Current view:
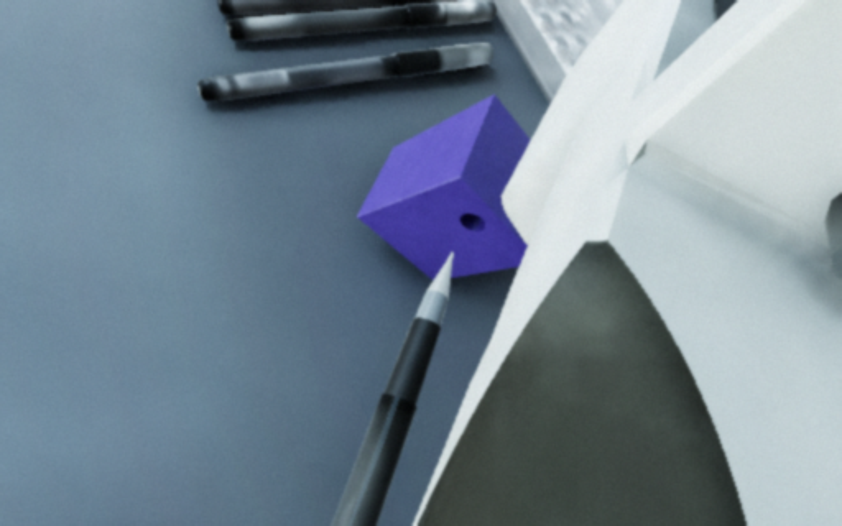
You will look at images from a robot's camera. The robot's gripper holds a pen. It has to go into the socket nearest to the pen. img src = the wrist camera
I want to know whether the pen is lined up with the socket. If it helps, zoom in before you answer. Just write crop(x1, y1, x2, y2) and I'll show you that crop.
crop(330, 140, 540, 350)
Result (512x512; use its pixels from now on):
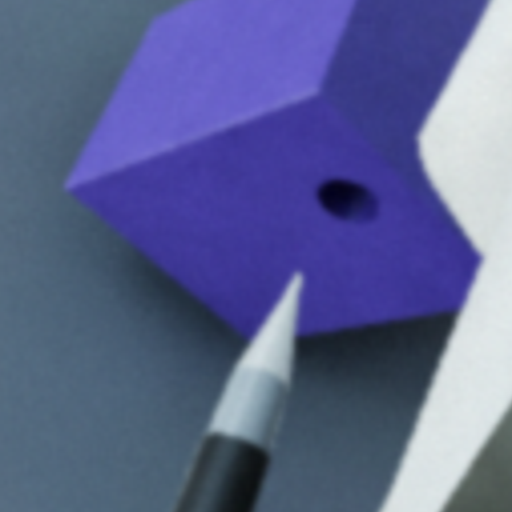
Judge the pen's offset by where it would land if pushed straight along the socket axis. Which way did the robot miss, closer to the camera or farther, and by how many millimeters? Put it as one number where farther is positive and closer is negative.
-6.2 mm
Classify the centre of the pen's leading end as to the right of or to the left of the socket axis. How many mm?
Left, 2.6 mm
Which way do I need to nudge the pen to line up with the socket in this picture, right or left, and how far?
Right, 2.6 mm
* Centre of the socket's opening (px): (348, 201)
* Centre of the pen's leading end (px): (299, 275)
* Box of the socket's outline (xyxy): [317, 180, 381, 222]
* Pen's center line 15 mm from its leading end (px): (260, 380)
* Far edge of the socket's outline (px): (342, 219)
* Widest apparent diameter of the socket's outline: 66 px
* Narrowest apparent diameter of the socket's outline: 38 px
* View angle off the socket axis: 55°
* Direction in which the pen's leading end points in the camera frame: [0.33, -0.83, 0.44]
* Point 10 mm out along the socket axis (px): (326, 260)
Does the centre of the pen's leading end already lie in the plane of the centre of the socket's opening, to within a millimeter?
No
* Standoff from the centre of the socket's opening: 17.2 mm
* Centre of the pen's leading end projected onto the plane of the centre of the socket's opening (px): (340, 169)
